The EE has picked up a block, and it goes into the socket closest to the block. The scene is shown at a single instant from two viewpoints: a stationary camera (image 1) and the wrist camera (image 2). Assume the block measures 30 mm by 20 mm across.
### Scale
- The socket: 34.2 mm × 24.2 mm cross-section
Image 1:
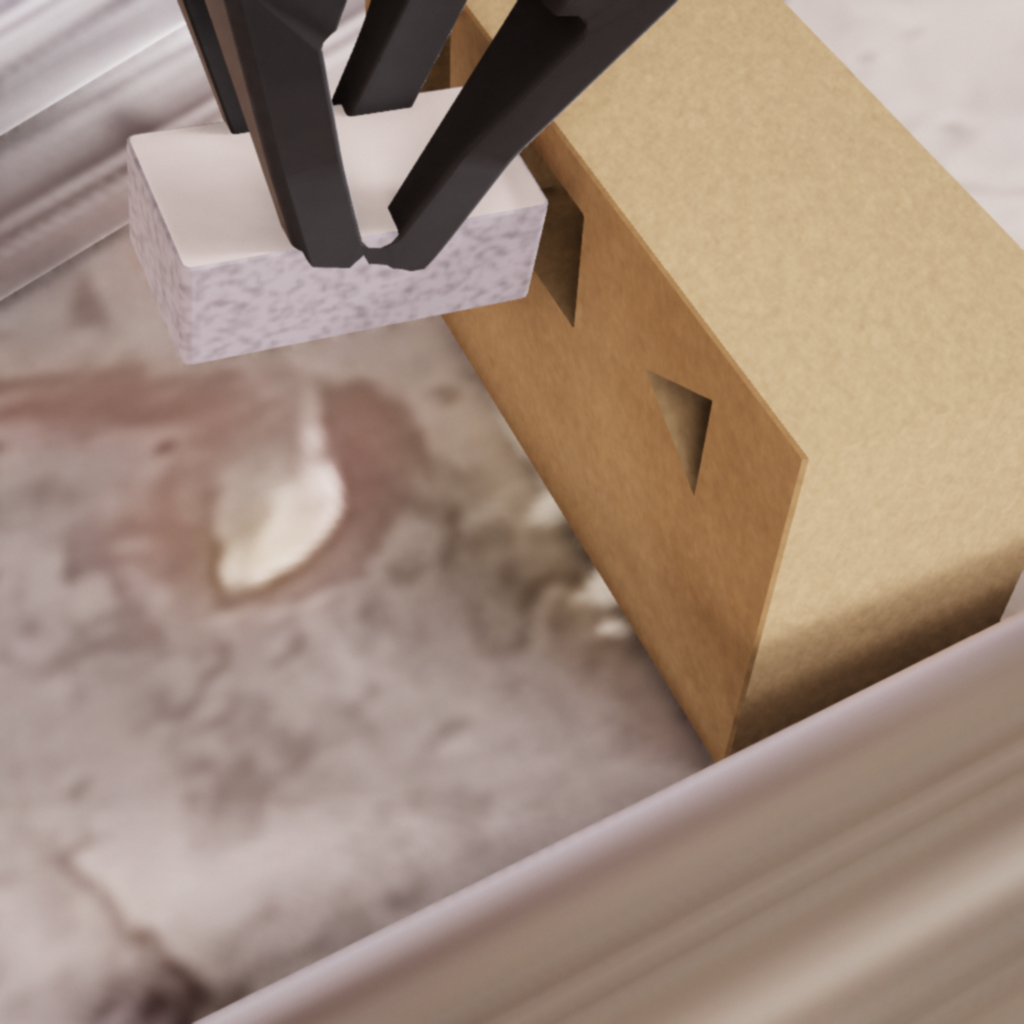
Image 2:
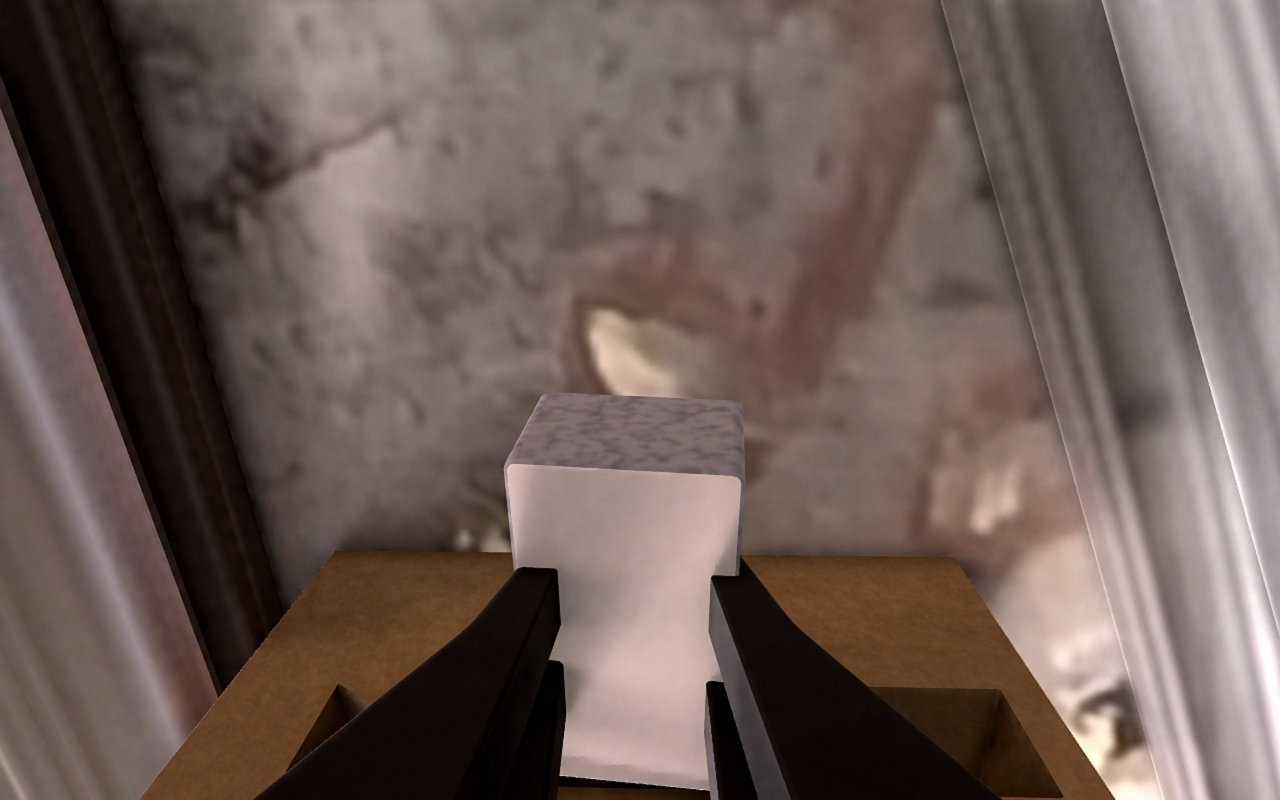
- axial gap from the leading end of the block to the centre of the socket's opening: 5.5 mm
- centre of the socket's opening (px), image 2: (634, 731)
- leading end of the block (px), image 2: (635, 730)

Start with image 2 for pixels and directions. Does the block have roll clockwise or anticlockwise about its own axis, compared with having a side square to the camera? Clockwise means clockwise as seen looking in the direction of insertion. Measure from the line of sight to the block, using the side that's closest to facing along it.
clockwise
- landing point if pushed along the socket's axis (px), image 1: (533, 182)

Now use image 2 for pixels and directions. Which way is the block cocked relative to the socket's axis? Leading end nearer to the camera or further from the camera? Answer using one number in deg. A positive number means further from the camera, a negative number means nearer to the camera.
+6

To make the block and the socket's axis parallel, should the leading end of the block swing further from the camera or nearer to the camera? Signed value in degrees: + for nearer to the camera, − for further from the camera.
+6

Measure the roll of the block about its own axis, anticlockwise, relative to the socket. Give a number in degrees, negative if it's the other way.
-4

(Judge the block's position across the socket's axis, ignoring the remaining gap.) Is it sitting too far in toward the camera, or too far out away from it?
Too far in toward the camera

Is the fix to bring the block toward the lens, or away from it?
Away from the lens, 5.4 mm.
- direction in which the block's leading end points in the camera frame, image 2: [0.00, 0.90, 0.44]
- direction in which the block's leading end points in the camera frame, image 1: [0.90, -0.23, 0.36]
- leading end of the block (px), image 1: (503, 190)
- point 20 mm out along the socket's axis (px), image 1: (422, 239)
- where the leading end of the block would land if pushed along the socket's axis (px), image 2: (635, 755)
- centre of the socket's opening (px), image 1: (533, 209)
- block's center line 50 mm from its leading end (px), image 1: (204, 242)
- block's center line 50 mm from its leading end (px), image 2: (632, 478)

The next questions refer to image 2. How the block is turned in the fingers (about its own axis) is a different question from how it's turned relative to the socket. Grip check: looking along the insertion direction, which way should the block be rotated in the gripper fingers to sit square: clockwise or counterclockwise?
Counterclockwise

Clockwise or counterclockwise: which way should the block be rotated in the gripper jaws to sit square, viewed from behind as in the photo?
Counterclockwise

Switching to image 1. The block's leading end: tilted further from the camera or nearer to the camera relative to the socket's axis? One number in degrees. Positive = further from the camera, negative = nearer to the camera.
+3
